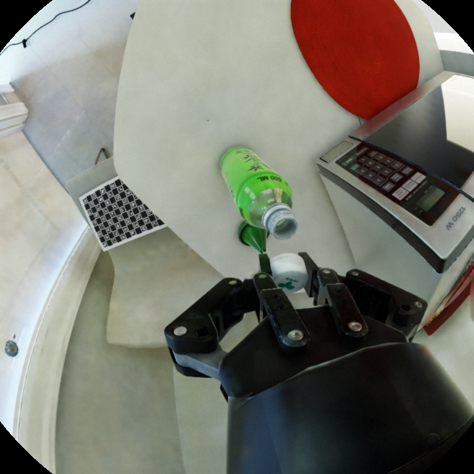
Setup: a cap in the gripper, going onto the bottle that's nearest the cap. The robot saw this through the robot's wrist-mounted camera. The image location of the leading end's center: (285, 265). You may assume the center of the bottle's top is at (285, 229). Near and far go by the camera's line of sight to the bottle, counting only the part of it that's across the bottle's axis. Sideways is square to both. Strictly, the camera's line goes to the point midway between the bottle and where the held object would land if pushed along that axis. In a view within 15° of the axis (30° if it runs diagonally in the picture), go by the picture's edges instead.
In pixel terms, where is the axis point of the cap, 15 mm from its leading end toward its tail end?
(288, 281)

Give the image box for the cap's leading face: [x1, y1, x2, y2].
[266, 252, 304, 277]

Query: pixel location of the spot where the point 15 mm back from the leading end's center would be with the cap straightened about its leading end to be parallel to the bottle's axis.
(292, 279)

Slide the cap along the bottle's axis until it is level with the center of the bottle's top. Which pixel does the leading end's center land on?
(270, 238)

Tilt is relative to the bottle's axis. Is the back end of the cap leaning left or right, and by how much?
Left, 12°

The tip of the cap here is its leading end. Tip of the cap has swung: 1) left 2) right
2

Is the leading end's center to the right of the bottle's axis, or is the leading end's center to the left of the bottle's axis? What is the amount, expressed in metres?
left, 0.0161 m

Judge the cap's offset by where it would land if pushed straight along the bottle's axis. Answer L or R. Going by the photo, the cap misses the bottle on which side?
L
